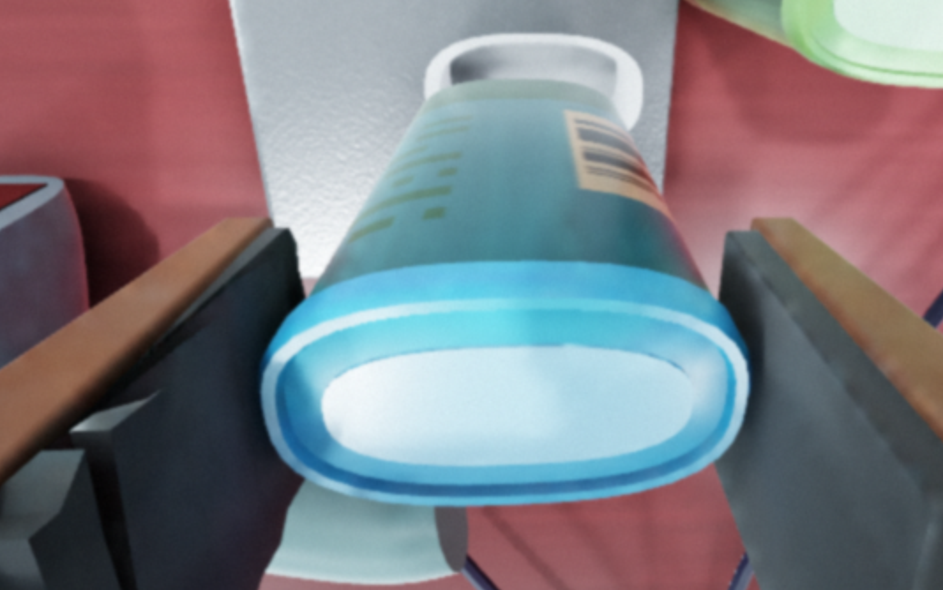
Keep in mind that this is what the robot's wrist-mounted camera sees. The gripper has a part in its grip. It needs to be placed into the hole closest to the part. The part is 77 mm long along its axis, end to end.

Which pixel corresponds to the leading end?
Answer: [520, 133]
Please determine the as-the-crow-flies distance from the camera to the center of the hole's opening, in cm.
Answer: 13.9 cm
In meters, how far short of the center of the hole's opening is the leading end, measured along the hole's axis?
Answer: Can't tell exactly when looking along the axis: roughly 0.0110 to 0.0260 m. A side view would settle it.
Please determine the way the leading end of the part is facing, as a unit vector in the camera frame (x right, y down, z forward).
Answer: [-0.07, -0.39, 0.92]
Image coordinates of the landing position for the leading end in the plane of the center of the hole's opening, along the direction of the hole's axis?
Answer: [521, 110]
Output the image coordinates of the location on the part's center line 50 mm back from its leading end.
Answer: [516, 254]
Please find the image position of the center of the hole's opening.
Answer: [535, 95]
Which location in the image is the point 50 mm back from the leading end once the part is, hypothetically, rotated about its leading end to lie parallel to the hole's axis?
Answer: [514, 256]
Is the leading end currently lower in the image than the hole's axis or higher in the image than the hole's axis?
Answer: Lower
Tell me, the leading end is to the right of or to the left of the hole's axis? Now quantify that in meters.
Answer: Left, 0.0031 m
